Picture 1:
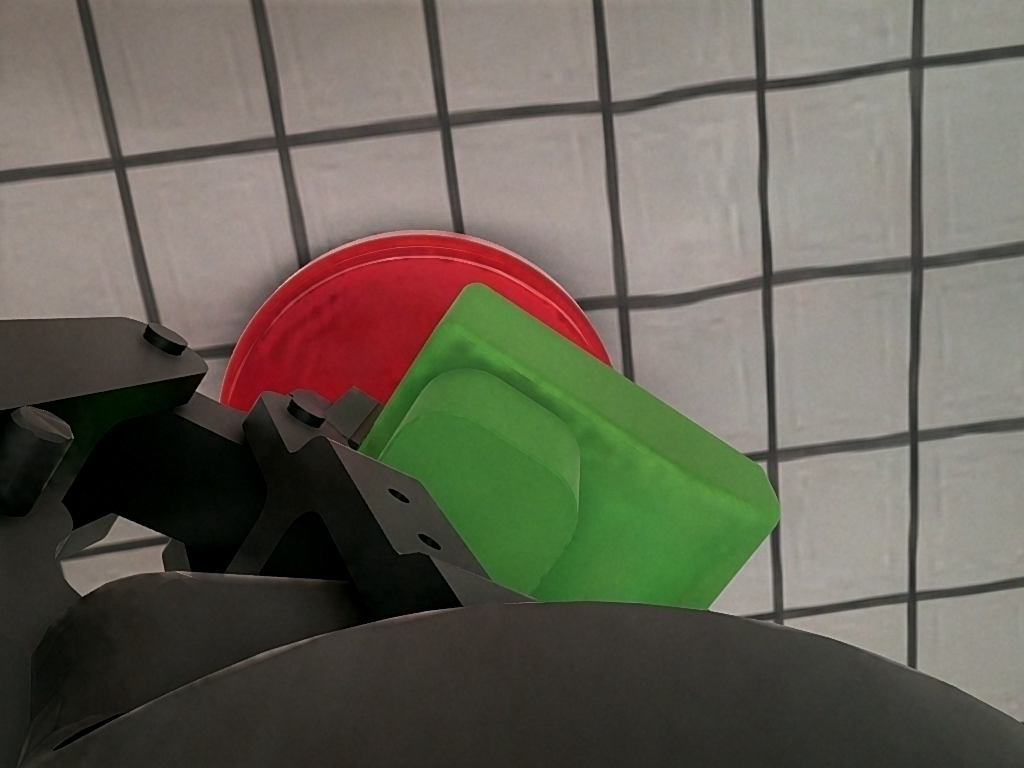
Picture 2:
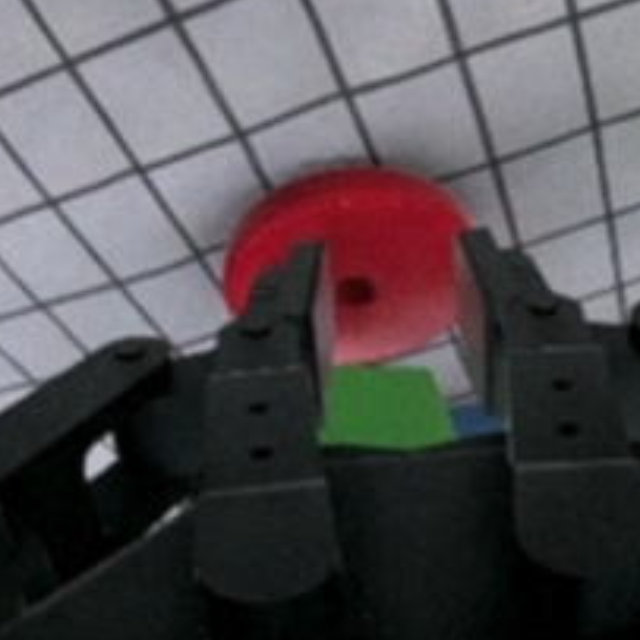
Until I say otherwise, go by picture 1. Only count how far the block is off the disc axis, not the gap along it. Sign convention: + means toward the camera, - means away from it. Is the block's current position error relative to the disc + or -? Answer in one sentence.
The error is +.

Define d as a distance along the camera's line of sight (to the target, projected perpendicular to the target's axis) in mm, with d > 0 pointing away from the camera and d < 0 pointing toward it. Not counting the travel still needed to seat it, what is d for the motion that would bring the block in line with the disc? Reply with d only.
2.7

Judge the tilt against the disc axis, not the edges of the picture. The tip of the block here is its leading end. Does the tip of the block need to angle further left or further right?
Further left

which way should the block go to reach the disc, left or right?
left

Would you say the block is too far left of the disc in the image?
No
